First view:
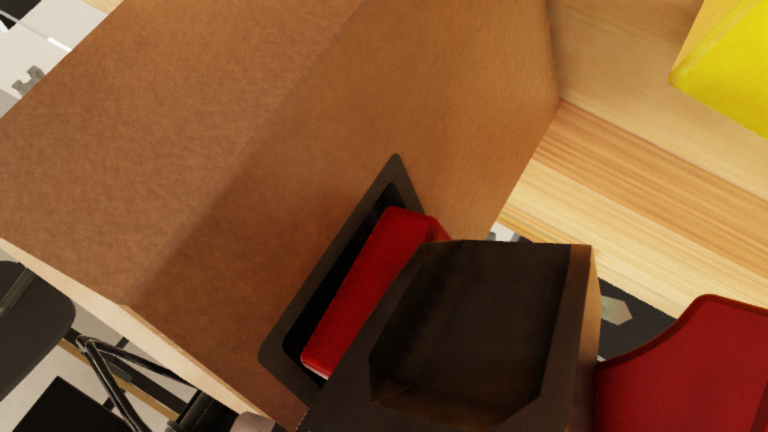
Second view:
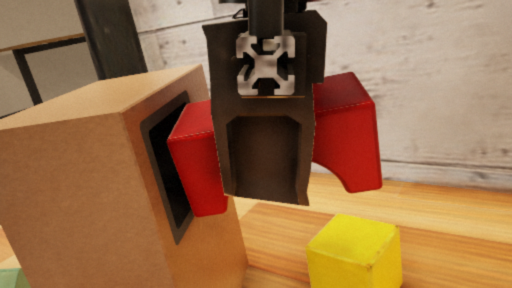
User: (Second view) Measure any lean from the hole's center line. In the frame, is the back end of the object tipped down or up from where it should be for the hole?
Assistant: up
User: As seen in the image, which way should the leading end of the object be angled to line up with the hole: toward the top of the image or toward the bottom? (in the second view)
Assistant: top
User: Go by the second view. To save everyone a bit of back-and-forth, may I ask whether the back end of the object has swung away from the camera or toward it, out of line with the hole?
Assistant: Away
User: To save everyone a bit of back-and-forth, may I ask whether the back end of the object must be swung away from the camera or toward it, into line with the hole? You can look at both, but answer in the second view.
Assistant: Toward
